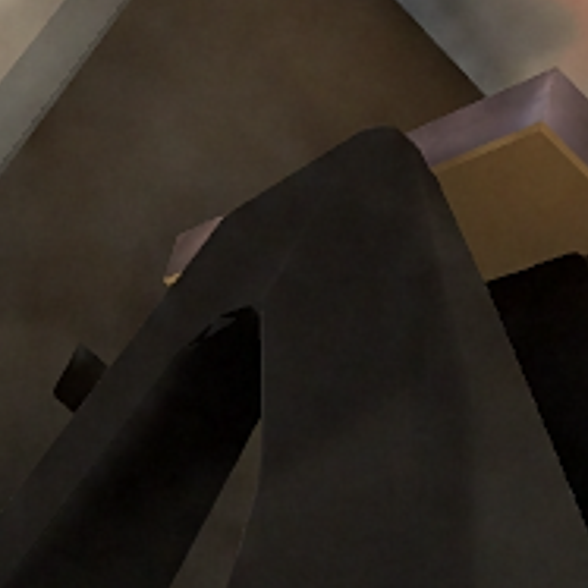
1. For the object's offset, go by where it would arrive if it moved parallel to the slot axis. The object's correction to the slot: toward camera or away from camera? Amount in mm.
Toward camera, 8.1 mm.

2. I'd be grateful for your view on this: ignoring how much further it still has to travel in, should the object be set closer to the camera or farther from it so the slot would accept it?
closer

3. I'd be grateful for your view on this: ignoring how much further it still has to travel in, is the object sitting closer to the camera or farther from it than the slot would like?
farther

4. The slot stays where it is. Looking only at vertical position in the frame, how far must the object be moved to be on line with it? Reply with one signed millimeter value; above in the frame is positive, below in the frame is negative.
-4.3 mm

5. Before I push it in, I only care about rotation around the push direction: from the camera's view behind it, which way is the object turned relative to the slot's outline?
Counterclockwise

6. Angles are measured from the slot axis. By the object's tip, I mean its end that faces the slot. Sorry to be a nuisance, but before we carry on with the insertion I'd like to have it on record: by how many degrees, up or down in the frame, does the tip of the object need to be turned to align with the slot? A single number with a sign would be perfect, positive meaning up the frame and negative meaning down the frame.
-5°

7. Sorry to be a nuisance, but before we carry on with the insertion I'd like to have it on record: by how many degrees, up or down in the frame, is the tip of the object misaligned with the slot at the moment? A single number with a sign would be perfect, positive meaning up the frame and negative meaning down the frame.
+5°

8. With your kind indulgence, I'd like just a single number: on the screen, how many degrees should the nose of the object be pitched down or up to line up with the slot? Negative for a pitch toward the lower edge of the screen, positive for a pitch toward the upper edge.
-5°
